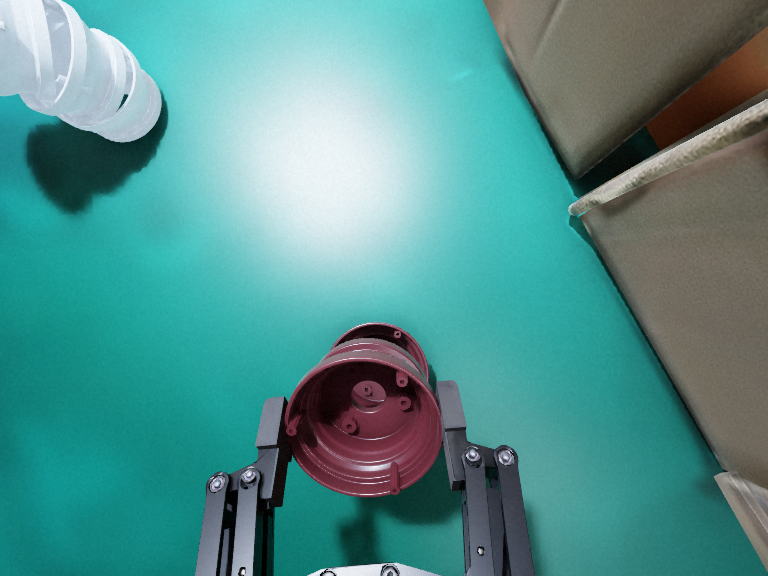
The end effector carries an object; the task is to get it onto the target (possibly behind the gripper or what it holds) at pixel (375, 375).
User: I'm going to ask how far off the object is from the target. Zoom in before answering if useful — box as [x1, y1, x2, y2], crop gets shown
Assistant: [300, 310, 510, 520]
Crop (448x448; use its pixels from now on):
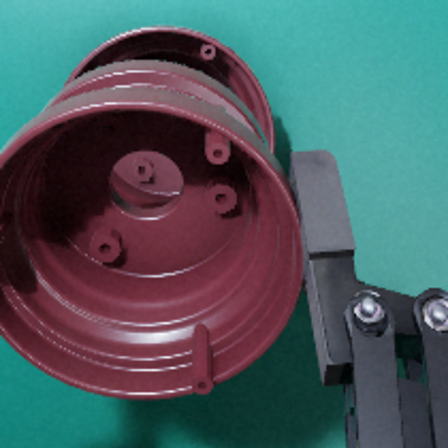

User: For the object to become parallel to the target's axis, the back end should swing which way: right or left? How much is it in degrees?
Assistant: 0°

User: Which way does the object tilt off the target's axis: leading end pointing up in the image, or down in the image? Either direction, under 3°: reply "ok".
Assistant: Up

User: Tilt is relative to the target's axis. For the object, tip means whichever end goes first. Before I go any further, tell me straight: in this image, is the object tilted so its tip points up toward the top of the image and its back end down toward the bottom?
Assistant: Yes
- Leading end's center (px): [147, 175]
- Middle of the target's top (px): [161, 139]
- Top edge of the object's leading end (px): [144, 58]
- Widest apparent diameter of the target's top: 230 px
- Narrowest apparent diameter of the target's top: 223 px
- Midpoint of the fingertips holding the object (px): [134, 211]
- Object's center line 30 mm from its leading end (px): [133, 269]

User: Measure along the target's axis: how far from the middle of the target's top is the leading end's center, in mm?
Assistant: Hard to tell from nearly end-on: about 24 to 45 mm. A look from the side would settle it.
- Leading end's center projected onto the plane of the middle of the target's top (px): [159, 138]
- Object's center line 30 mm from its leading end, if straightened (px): [132, 223]
